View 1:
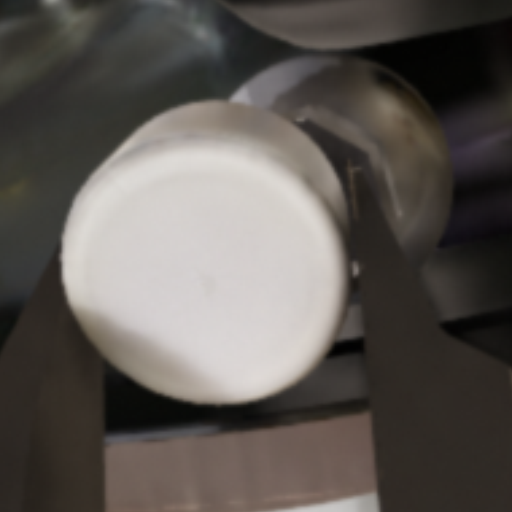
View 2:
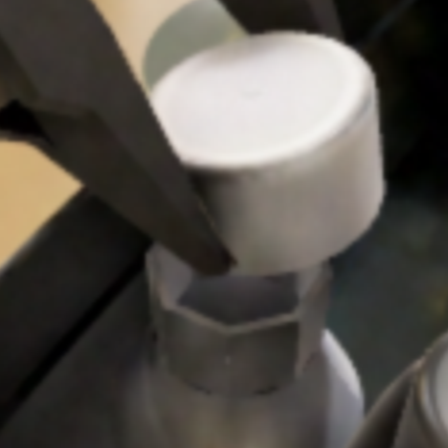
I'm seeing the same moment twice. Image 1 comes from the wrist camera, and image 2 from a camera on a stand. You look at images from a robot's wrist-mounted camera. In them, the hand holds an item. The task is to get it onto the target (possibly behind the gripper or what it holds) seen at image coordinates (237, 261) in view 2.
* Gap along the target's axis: 6.3 mm
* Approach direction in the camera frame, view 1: [0.25, -0.04, 0.97]

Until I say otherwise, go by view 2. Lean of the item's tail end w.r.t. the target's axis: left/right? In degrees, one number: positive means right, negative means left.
-13

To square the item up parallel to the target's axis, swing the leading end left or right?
Left
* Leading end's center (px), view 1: [224, 223]
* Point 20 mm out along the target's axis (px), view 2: [240, 158]
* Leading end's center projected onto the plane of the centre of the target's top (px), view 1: [234, 217]
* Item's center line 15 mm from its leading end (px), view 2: [255, 117]
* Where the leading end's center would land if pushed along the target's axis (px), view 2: [272, 228]
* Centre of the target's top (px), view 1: [296, 211]
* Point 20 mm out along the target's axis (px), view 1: [271, 235]
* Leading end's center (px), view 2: [274, 198]
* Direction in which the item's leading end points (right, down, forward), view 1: [0.12, -0.23, 0.97]

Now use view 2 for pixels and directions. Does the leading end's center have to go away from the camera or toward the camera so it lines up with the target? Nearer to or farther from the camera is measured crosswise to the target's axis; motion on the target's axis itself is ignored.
Toward

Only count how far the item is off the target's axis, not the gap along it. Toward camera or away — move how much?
6.9 mm toward the camera.

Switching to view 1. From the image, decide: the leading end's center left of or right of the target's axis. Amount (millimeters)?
Left, 8.4 mm

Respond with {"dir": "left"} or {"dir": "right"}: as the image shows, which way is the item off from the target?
{"dir": "left"}
